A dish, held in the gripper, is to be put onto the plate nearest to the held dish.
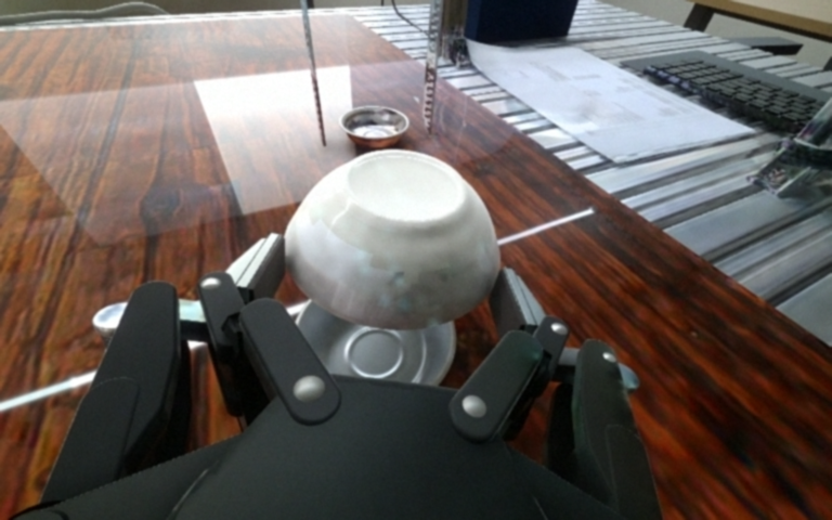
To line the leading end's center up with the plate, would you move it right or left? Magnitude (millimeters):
10.4 mm left
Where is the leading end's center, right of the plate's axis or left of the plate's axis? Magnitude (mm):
10.4 mm right
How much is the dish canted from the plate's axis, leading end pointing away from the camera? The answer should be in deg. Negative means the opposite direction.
0
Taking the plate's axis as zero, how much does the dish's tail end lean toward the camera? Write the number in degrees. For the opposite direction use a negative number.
0
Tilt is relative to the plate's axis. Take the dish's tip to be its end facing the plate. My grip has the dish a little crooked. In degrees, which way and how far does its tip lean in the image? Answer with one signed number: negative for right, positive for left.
5°
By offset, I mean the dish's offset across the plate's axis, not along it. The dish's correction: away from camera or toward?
Toward the camera.
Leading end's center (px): [396, 240]
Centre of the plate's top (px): [375, 330]
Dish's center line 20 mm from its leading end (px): [402, 206]
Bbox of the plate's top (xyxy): [291, 269, 456, 414]
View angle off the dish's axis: 48 deg
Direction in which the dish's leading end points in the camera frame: [-0.15, 0.69, 0.70]
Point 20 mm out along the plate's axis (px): [373, 304]
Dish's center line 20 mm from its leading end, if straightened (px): [397, 206]
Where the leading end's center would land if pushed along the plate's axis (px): [395, 280]
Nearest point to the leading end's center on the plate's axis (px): [373, 291]
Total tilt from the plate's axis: 5 deg
